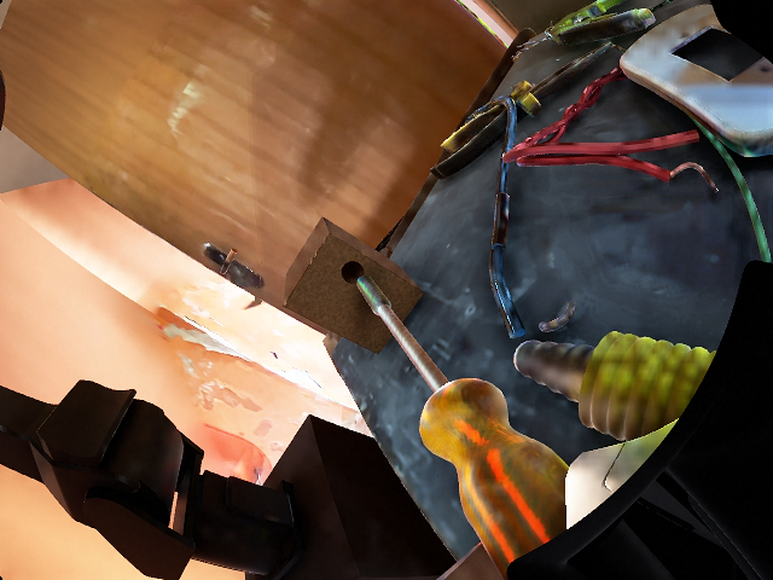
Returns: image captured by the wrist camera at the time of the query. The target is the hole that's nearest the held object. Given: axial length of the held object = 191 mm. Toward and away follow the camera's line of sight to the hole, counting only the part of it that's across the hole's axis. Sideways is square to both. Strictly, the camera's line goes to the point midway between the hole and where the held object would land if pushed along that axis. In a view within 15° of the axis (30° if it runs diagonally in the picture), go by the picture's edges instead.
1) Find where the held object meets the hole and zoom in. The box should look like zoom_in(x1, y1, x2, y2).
zoom_in(310, 210, 440, 340)
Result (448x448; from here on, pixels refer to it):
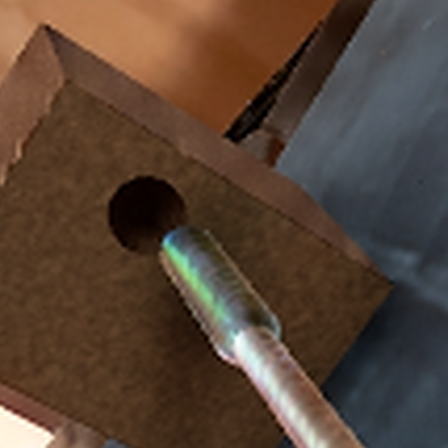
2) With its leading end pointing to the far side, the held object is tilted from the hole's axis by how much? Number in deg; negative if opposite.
-2.9
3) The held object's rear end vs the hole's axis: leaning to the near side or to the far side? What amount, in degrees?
2.9° to the far side
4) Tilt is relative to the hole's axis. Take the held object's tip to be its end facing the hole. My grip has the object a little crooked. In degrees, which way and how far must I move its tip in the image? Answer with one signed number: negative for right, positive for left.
-2.7°
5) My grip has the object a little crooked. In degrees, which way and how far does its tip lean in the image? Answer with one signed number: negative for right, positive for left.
2.7°
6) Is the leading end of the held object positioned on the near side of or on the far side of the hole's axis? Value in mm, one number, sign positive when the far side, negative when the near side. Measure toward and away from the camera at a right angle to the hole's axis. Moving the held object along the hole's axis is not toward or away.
7.9
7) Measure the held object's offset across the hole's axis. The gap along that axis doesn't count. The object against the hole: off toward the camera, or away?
away
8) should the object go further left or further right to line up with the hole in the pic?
further left
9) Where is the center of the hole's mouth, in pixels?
[147, 216]
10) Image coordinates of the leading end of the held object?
[188, 251]
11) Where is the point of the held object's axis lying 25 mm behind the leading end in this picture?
[235, 318]
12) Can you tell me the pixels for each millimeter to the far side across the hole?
6.2
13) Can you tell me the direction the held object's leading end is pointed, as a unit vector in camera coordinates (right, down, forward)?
[-0.31, -0.38, 0.87]
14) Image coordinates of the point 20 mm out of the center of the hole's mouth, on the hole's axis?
[170, 263]
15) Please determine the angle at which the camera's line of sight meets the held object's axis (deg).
26.3
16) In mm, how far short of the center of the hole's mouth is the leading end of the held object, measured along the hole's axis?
0.5 mm
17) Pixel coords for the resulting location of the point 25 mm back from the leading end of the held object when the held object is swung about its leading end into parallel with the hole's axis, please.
[223, 315]
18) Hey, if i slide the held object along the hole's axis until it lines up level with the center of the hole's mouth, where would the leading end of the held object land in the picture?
[187, 249]
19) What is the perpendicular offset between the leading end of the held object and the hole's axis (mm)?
8.5
